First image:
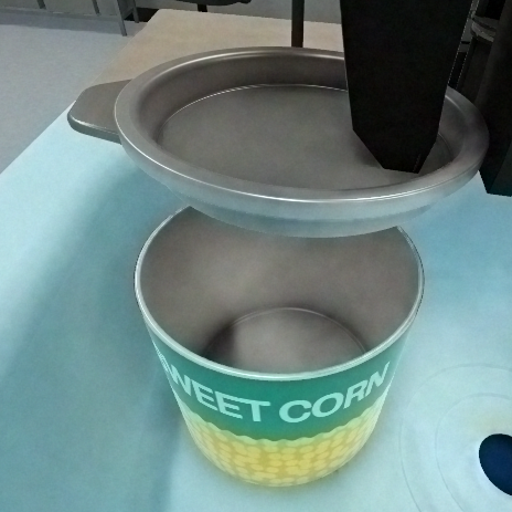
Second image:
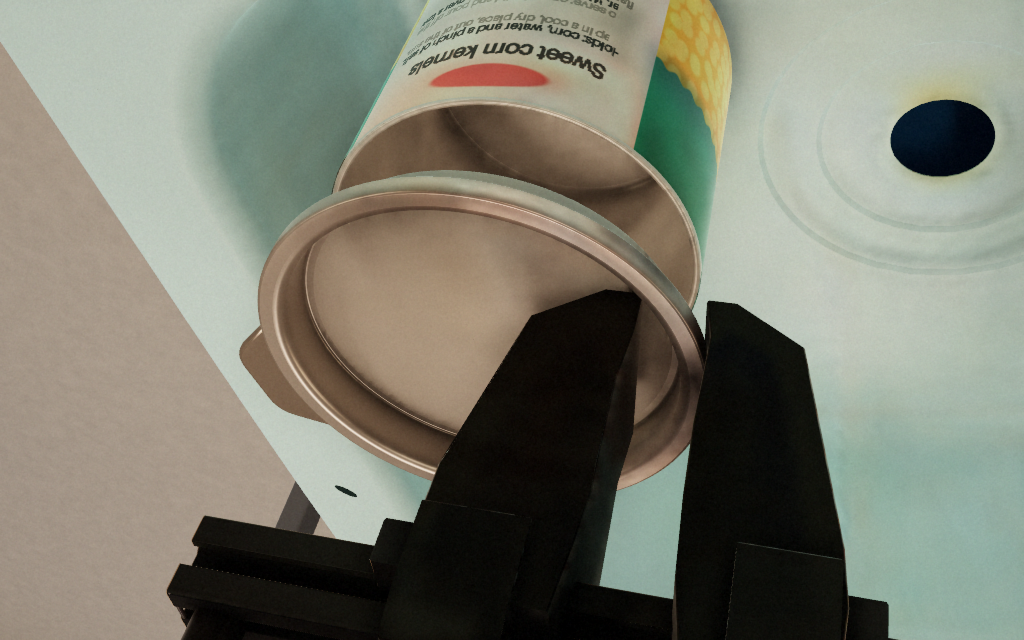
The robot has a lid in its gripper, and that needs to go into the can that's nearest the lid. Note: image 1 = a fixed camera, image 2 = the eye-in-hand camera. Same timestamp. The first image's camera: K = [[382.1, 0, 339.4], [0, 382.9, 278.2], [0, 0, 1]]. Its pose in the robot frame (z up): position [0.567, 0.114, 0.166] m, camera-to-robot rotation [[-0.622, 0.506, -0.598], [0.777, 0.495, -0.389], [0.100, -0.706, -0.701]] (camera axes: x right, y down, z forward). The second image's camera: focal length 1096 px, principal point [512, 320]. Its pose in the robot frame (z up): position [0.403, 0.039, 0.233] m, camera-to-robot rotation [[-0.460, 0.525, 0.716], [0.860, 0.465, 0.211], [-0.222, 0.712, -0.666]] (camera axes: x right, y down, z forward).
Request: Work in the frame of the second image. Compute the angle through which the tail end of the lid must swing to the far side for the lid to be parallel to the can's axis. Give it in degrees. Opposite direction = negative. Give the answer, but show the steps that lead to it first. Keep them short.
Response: If it were straight, the lid would be seen about 49° from end-on
It's seen about 49° from end-on
Its tail end leans 49 - 49 = 0°
So: 0
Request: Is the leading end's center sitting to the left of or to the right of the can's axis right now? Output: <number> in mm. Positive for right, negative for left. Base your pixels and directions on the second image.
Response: 0.2
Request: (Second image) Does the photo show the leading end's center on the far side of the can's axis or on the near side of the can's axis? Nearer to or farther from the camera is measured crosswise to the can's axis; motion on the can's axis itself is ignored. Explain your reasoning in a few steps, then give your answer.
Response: The second image: leading end at [491, 320], can at [510, 257]
The first image: leading end at [309, 147], can at [286, 255]
Let g be the gap along the axis, d the offset away from the second image's camera, and s the offset to the right in the second image
s ≈ 0.2 mm
In the second image it looks 9.3 mm out along the axis: 0.71 g + 0.71 d = 9.3
In the first image it looks 20.5 mm out along the axis: 0.75 g - 0.58 d - 0.32 s = 20.5
Solving: g = 21.2 mm, d = -8.1 mm
So: Near side
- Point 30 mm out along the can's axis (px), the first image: [287, 114]
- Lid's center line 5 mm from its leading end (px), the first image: [310, 121]
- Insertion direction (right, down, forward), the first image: [-0.10, 0.71, 0.70]
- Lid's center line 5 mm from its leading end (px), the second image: [482, 347]
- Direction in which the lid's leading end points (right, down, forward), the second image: [0.23, -0.72, 0.66]
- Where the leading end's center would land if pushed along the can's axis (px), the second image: [524, 222]
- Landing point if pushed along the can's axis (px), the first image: [305, 235]
